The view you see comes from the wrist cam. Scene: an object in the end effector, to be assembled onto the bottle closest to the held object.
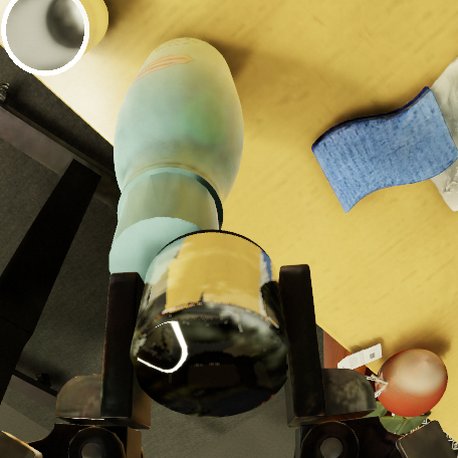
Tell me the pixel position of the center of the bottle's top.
[165, 267]

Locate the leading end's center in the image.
[212, 284]

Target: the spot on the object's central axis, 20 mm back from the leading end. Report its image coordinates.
[212, 332]

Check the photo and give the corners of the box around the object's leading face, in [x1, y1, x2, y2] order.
[148, 229, 276, 331]

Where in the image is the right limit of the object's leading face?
[276, 286]

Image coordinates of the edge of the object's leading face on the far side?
[209, 331]

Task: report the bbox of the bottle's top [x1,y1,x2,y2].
[108, 217, 222, 311]

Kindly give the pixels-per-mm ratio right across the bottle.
3.6

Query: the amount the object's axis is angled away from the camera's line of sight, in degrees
36.9°

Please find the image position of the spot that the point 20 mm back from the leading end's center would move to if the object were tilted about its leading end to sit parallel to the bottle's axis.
[214, 331]

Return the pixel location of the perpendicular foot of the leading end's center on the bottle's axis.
[164, 272]

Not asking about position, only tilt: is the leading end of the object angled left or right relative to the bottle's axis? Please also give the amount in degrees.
right, 1.0°

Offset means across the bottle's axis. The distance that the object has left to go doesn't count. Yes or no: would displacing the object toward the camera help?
Yes

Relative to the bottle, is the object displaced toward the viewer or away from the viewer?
Away from the viewer

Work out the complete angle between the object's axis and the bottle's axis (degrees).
1.7°
